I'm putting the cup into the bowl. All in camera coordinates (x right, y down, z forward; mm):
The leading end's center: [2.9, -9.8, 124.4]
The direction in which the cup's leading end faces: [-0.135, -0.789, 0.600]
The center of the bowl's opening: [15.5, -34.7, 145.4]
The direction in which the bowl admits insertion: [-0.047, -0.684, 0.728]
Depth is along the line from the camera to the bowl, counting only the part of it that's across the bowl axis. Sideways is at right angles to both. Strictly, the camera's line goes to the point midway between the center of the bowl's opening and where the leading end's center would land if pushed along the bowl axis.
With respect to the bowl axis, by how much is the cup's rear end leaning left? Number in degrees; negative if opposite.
-3.2

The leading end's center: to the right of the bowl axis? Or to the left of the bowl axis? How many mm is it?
14.6 mm left

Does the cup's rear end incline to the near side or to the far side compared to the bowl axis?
far side

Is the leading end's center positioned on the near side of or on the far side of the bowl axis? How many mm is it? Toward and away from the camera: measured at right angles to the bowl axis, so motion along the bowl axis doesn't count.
1.0 mm to the far side
